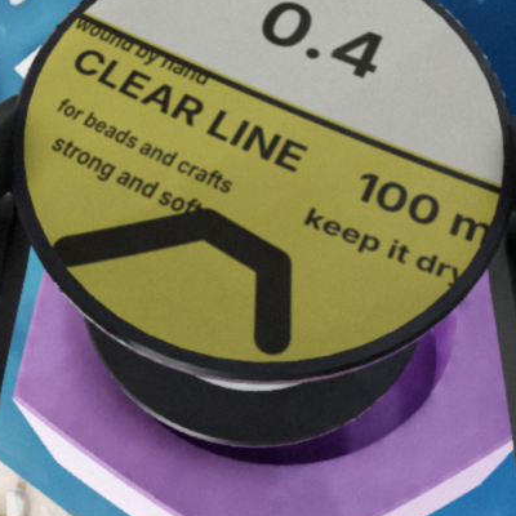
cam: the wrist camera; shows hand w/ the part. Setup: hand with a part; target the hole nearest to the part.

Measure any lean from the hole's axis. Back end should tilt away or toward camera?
away
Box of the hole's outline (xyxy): [101, 162, 457, 464]
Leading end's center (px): (254, 281)
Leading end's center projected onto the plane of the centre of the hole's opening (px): (254, 297)
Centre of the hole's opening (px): (280, 298)
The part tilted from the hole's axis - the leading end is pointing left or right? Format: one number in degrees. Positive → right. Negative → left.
-1
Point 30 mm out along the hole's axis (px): (285, 222)
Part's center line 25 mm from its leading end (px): (257, 234)
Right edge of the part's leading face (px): (425, 285)
